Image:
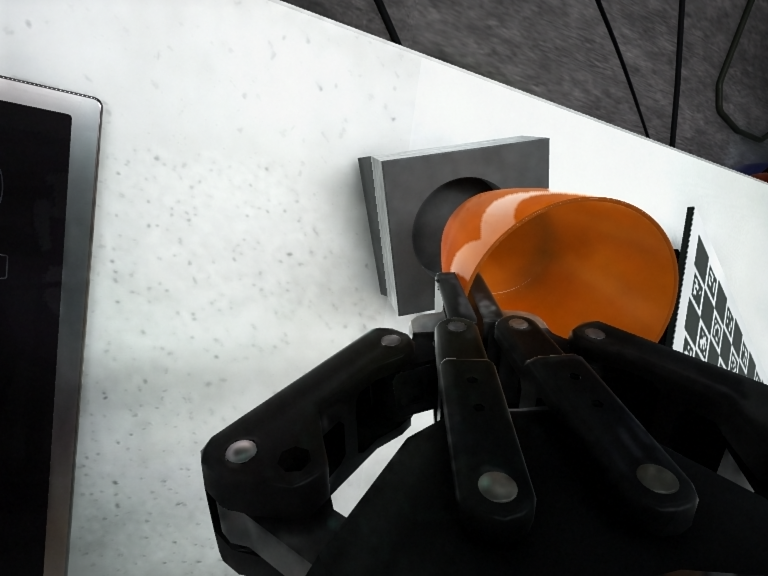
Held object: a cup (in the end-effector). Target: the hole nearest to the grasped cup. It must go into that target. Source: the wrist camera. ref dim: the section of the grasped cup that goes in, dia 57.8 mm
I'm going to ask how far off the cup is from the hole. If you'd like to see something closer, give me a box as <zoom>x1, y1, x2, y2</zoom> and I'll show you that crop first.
<zoom>370, 120, 630, 380</zoom>
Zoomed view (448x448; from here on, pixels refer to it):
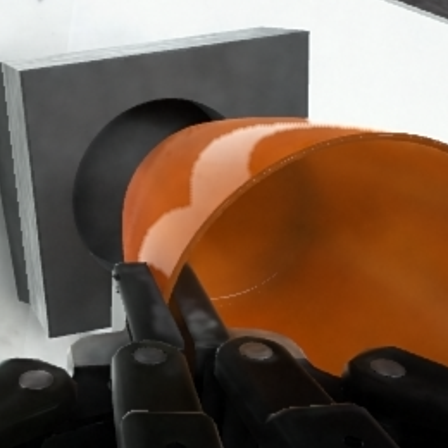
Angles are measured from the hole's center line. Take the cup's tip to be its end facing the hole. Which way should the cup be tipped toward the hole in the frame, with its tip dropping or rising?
dropping
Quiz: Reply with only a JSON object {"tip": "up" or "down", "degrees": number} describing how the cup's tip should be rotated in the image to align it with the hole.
{"tip": "down", "degrees": 4}
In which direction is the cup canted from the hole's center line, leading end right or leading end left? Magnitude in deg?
2° right
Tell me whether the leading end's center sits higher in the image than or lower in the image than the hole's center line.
higher
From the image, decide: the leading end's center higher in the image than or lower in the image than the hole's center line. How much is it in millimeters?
2.2 mm higher
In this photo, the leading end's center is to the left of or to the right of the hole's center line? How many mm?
2.8 mm right
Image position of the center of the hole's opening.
[164, 194]
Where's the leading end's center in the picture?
[206, 207]
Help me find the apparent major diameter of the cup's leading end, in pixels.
179
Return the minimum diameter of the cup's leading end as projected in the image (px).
155
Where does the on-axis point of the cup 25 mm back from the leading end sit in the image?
[240, 237]
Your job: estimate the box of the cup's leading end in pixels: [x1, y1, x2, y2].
[121, 120, 288, 287]
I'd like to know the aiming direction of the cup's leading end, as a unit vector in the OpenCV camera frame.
[-0.15, -0.39, 0.91]
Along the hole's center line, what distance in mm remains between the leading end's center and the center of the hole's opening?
26.6 mm
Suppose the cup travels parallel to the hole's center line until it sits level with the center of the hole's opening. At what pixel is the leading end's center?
[173, 187]
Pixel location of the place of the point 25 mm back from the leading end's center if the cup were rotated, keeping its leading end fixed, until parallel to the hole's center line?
[244, 231]
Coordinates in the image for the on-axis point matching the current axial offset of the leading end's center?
[196, 215]
